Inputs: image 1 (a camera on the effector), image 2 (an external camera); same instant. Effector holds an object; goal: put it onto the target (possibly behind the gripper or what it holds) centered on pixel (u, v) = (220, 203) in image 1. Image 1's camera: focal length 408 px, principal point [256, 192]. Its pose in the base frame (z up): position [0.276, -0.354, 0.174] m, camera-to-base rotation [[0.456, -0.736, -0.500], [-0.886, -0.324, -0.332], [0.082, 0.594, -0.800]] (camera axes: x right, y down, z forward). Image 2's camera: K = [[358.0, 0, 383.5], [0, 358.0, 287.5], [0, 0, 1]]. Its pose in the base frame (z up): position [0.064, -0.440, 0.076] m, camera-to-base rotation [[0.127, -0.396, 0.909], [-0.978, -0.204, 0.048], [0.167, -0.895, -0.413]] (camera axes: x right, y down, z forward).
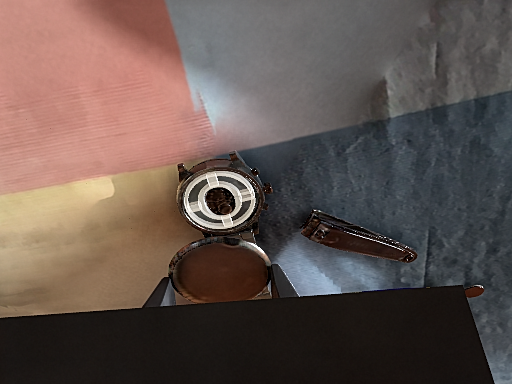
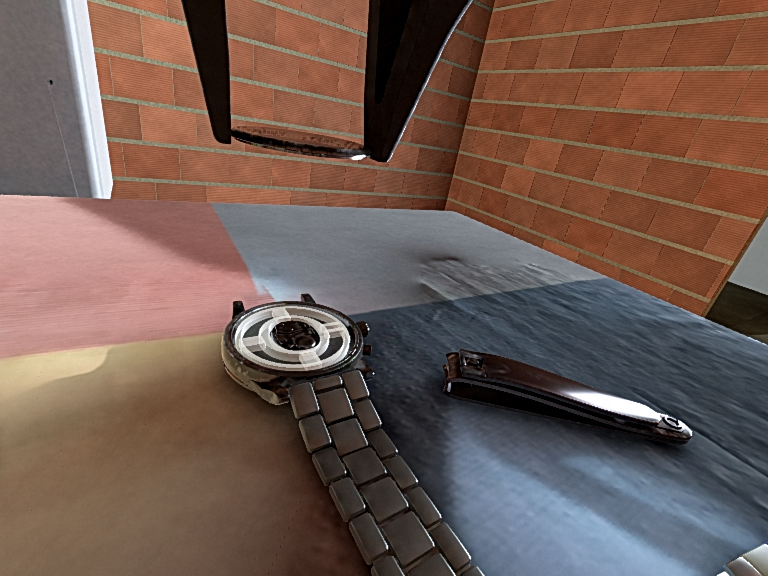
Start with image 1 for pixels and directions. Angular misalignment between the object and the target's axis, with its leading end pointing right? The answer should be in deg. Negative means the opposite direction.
+0.9

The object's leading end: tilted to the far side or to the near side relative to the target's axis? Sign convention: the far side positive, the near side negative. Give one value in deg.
-0.9

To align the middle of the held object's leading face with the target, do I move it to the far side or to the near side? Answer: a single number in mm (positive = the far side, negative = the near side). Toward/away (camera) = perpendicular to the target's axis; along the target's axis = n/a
+10.3

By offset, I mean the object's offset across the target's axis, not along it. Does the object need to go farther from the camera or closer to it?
Farther from the camera, by 10.3 mm.
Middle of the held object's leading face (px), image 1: [220, 272]
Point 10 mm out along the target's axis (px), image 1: [220, 215]
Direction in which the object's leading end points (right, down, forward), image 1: [-0.07, -0.61, 0.79]
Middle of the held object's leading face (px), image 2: [303, 146]
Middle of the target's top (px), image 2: [294, 332]
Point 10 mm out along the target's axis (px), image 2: [296, 305]
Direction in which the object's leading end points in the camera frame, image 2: [-0.16, 0.89, 0.43]
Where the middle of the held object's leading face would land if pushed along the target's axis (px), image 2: [291, 315]
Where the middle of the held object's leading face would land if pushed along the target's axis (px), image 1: [219, 186]

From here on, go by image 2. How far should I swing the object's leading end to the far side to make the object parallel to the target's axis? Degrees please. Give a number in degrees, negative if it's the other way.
-1.0
